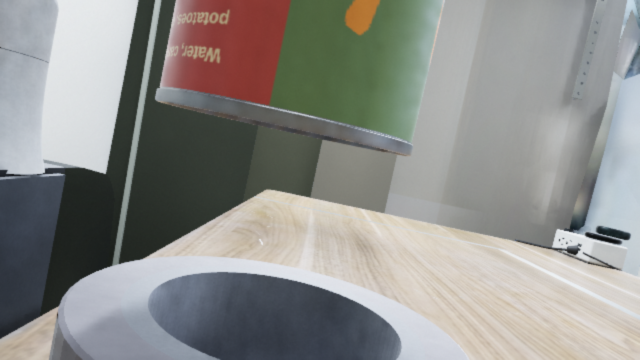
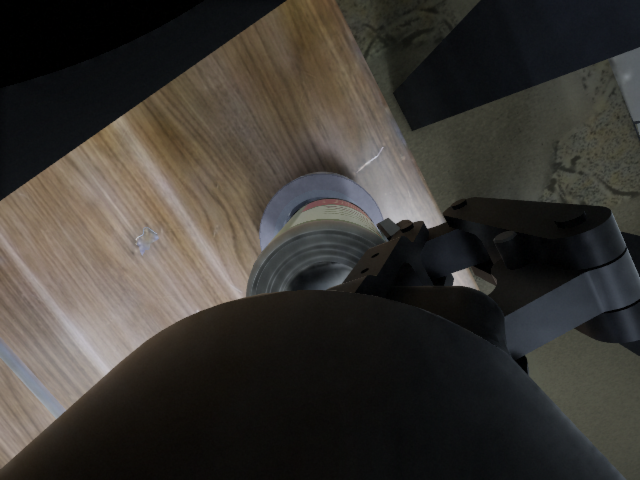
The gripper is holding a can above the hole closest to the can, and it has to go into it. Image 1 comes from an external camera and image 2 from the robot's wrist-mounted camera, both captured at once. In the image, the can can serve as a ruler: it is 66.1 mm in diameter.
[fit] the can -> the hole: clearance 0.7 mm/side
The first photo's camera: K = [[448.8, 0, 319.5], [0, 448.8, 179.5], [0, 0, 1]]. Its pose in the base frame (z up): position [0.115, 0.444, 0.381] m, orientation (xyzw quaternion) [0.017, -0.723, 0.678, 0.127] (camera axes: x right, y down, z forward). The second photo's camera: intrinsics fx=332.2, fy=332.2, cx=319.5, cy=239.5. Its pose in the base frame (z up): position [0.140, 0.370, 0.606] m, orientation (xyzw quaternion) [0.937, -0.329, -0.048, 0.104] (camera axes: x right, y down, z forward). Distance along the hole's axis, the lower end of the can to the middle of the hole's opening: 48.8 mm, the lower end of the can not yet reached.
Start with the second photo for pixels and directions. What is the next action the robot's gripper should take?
Move the can 0.0061 m left and 0.0052 m down in the image. Then slide it straight in.
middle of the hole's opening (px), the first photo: (278, 312)
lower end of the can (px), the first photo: (286, 130)
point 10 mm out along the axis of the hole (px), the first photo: (285, 276)
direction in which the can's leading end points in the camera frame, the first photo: [-0.21, 0.97, 0.07]
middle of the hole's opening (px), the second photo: (322, 237)
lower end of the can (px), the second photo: (330, 246)
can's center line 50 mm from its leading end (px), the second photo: (329, 267)
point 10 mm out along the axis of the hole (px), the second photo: (322, 240)
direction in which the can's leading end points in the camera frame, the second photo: [0.04, -0.21, 0.98]
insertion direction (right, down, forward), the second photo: [0.02, -0.23, 0.97]
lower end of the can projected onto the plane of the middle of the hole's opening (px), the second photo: (329, 231)
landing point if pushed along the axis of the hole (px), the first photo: (249, 308)

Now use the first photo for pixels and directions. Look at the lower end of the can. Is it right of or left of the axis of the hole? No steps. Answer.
left

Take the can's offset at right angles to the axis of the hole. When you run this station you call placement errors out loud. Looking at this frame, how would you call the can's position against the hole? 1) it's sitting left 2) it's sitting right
1
